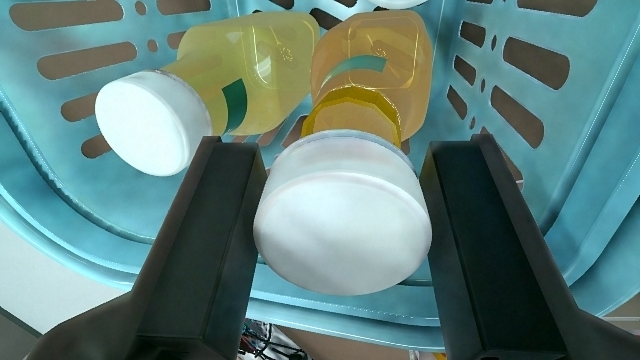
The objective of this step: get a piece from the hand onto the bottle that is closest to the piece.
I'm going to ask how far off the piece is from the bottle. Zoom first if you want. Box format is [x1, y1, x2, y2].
[190, 60, 440, 310]
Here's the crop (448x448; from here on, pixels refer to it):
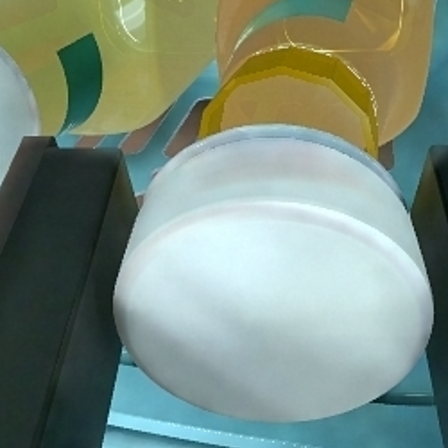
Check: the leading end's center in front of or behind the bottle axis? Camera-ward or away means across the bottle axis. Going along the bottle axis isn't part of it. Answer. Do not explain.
Behind
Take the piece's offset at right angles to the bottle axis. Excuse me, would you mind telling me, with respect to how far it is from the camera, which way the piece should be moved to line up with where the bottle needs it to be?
Nearer the camera
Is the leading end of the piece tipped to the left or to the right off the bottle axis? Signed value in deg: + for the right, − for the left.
-10.3
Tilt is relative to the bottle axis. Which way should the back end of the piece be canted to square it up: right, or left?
It should be canted left.
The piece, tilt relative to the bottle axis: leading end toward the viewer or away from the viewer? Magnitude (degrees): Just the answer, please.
Toward, 1.1 deg
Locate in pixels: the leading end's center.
(271, 244)
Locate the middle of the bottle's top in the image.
(282, 156)
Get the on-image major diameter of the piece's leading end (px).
273 px
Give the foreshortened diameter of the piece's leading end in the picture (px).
212 px
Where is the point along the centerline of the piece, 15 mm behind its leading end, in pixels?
(269, 322)
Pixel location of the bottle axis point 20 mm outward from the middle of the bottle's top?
(261, 215)
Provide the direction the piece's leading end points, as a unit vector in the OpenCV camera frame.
[0.07, -0.59, 0.80]
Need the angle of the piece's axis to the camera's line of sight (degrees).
39.5 deg
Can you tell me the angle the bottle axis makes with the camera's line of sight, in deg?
27.7 deg
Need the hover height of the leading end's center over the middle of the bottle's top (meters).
0.0251 m
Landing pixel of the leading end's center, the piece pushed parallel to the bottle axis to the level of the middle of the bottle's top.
(295, 165)
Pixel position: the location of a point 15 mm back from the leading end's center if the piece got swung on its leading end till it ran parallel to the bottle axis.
(249, 315)
